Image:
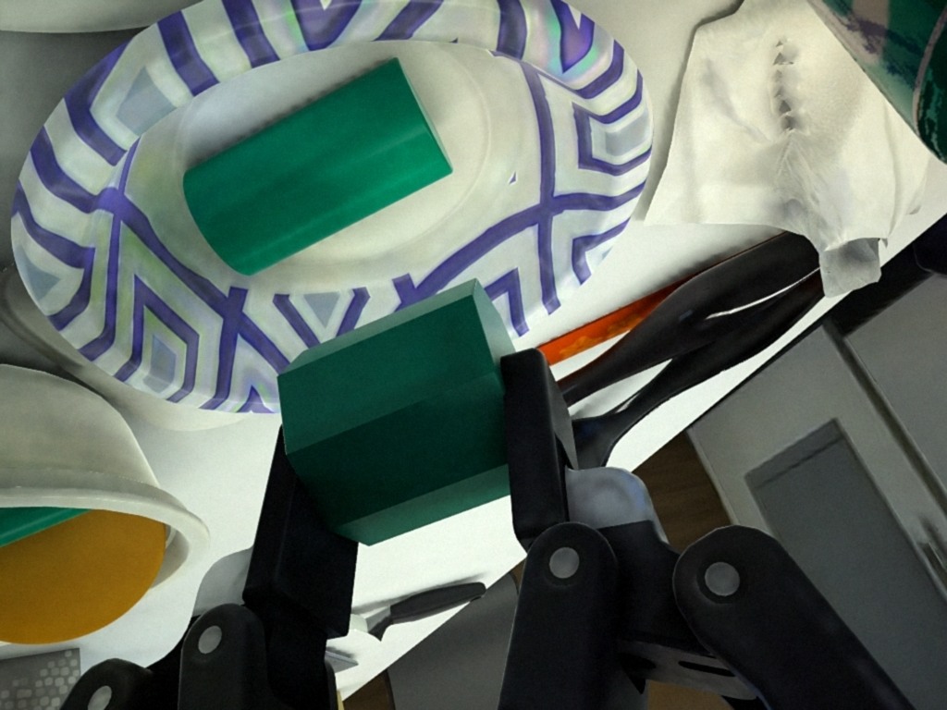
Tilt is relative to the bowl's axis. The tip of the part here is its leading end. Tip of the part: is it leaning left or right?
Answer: Right.
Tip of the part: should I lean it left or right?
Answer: Left.
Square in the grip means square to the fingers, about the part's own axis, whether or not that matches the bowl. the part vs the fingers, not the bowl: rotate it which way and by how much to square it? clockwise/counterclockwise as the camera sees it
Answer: counterclockwise, 2°
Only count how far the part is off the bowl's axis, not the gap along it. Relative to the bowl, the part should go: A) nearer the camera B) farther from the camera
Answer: B
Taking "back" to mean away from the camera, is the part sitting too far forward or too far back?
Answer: too far forward
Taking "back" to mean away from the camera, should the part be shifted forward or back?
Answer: back
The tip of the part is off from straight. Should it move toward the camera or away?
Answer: toward
